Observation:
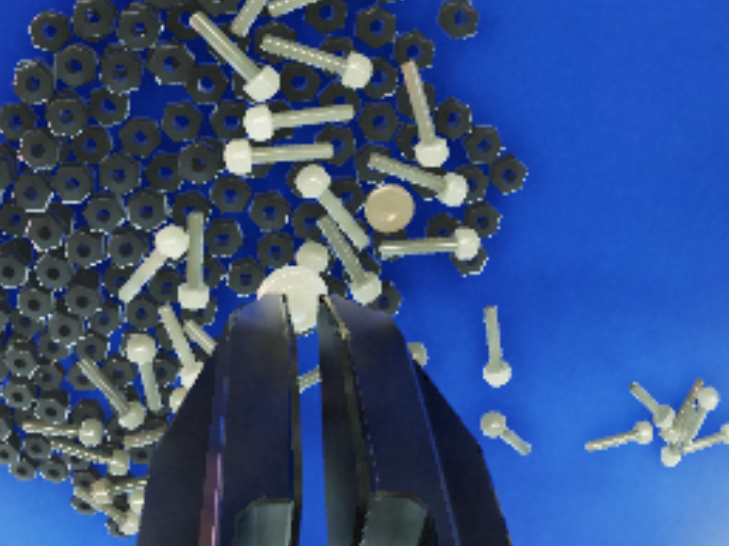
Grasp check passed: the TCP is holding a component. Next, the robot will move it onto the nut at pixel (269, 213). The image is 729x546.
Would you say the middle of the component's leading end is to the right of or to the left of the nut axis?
Right
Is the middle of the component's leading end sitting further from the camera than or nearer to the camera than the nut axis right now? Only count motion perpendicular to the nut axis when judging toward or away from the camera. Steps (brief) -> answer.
Leading end at (292, 297), nut at (269, 213)
Gap along the axis ≈ 26.3 mm
Pushed straight on, it lands at (283, 235)
Its miss has a component of 23.5 px further from the camera
Scale that way ≈ 4.62 px/mm
Offset = 23.5 / 4.62 = 5.1 mm
Answer: Further
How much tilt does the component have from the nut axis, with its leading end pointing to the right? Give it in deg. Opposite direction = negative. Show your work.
Leading end at (292, 297)
10 mm back along its center line: (297, 327)
If it were straight, that would be at (297, 328)
The difference has a component of 0.3 px to the left
At about 6.5 px/mm, that's 0.3 / 6.5 = 0.0 mm
Its rear end leans asin(0.0 / 10) = 0° that way
Answer: 0
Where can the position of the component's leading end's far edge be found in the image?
(296, 327)
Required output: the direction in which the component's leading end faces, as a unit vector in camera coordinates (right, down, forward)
[0.05, -0.46, 0.89]
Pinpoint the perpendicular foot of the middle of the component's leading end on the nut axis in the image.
(276, 272)
